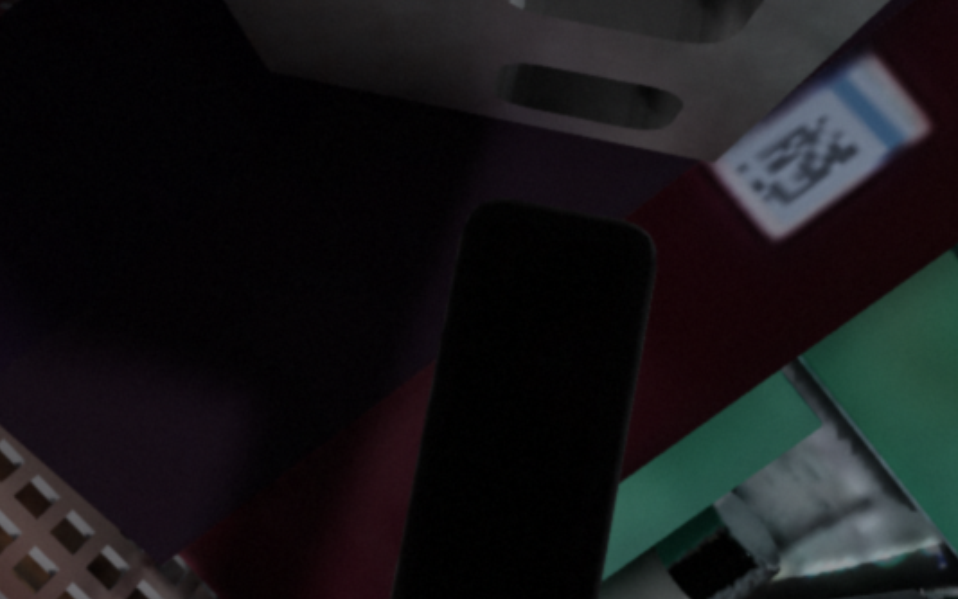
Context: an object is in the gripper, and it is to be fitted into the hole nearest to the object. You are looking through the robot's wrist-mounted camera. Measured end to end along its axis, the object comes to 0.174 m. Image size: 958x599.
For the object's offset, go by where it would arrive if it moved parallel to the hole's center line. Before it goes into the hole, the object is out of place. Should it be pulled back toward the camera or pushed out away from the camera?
Pushed out
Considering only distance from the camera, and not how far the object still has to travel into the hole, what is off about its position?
It is too close to the camera
